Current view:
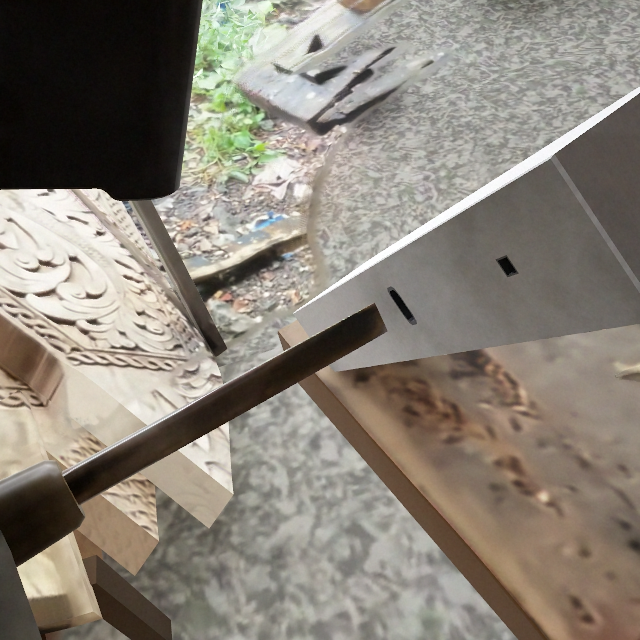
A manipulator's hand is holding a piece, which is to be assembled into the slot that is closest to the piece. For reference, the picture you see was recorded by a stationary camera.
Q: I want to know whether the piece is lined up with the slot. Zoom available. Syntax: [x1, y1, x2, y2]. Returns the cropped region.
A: [230, 230, 430, 430]
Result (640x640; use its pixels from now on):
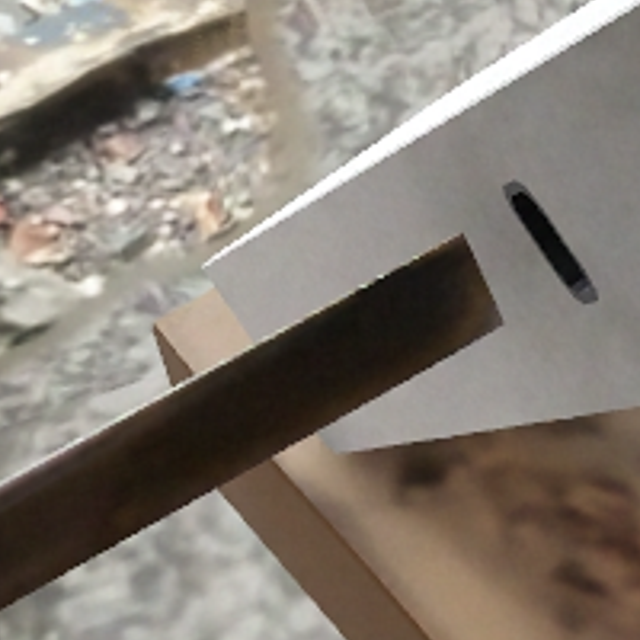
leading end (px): (483, 278)
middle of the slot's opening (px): (550, 242)
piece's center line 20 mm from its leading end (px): (292, 383)
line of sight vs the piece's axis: 64.8°
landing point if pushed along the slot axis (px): (547, 231)
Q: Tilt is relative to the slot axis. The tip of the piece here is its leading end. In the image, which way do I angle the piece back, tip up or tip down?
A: Tip up
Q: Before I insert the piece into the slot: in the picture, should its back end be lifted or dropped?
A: Dropped
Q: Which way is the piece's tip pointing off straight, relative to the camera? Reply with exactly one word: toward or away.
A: away
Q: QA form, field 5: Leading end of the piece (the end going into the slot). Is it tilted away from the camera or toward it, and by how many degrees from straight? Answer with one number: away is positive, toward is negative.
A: 5.6°
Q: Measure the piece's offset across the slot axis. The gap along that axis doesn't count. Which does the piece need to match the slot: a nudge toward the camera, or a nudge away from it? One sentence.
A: It needs a nudge away from the camera.
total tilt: 8.6°
